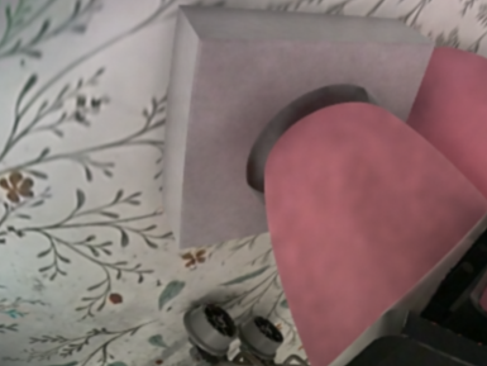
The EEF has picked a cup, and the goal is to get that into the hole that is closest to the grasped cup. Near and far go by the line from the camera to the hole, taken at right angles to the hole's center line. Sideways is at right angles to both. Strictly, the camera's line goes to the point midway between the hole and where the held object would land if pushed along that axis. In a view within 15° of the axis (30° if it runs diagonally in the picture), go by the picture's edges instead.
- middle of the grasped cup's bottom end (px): (331, 154)
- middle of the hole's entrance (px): (319, 152)

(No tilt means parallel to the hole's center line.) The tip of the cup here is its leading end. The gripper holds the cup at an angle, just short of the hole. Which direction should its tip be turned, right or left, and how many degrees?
Left, 10 degrees

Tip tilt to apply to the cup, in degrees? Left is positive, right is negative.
+10°
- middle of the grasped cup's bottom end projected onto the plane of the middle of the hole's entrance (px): (326, 147)
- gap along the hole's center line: 4.6 mm
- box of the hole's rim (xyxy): [246, 84, 383, 210]
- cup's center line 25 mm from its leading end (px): (356, 199)
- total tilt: 10°
